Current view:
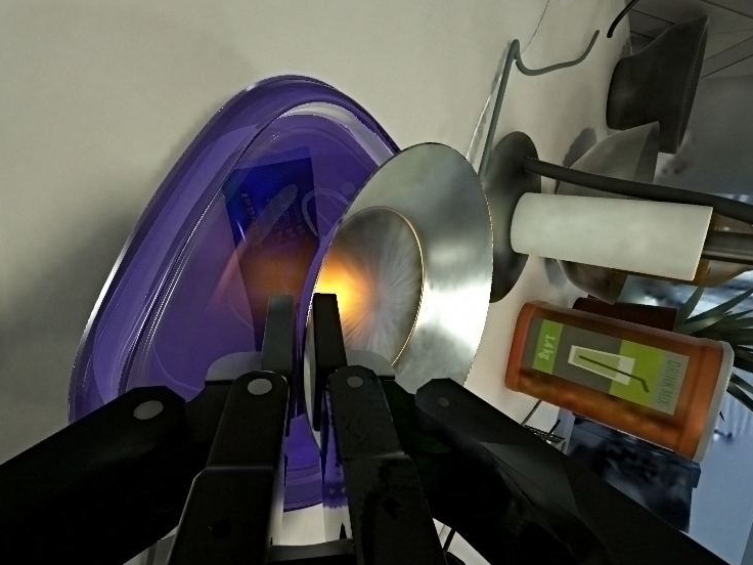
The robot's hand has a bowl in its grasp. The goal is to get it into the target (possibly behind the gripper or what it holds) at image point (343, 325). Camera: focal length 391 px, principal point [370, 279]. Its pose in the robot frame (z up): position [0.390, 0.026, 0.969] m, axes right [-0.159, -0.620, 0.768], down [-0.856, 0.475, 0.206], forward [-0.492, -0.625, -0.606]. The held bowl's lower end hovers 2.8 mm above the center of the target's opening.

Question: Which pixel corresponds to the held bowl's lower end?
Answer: [372, 300]
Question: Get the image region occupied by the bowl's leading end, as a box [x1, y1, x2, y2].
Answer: [296, 201, 424, 396]
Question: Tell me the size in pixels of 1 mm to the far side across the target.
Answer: 1.5
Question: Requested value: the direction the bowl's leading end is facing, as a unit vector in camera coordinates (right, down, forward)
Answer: [-0.78, -0.18, 0.60]
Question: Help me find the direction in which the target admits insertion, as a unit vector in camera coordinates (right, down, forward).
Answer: [-0.77, -0.21, 0.61]
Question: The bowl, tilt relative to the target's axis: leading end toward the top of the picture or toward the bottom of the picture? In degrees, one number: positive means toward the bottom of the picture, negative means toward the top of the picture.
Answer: 1
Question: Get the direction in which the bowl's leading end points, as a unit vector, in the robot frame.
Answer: [-0.02, 0.02, -1.00]
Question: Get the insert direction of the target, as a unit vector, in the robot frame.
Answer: [0.00, 0.00, -1.00]
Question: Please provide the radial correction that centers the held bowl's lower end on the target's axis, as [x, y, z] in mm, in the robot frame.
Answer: [-3.0, 17.4, 0.0]
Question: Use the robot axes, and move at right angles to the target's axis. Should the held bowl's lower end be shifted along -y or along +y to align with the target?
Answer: +y
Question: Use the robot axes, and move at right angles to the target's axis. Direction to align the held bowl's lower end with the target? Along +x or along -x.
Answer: -x
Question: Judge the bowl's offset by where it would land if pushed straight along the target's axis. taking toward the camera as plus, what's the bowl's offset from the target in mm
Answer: -10.3 mm
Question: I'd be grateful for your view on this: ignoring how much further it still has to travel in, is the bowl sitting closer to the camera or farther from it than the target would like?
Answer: farther
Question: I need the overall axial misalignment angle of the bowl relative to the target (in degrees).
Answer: 1 deg
